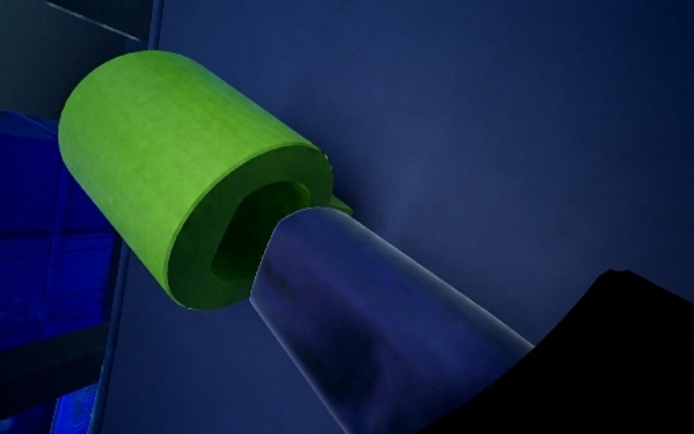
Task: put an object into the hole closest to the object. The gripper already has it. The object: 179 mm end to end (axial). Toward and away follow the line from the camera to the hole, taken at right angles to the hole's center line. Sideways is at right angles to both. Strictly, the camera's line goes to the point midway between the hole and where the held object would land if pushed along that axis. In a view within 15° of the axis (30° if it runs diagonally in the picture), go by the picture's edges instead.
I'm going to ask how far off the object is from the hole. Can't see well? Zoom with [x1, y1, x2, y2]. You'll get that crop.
[160, 104, 490, 434]
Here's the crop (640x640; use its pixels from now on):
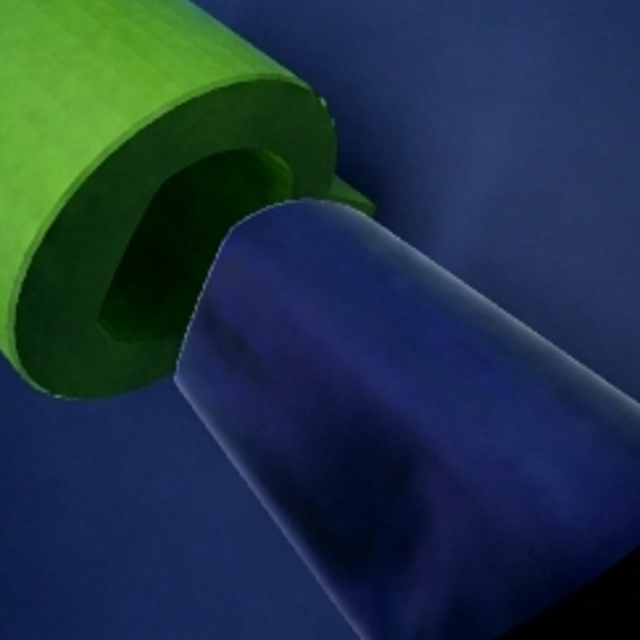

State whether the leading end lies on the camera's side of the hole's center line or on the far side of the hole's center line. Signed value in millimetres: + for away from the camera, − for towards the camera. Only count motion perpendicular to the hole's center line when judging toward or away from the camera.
2

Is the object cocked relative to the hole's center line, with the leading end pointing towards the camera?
no

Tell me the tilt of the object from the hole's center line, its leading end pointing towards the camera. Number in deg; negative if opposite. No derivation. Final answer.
-18.8
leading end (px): (281, 305)
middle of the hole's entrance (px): (202, 249)
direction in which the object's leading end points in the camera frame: [-0.61, -0.43, 0.66]
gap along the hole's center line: 14 mm
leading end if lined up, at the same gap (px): (269, 311)
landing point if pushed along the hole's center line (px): (215, 245)
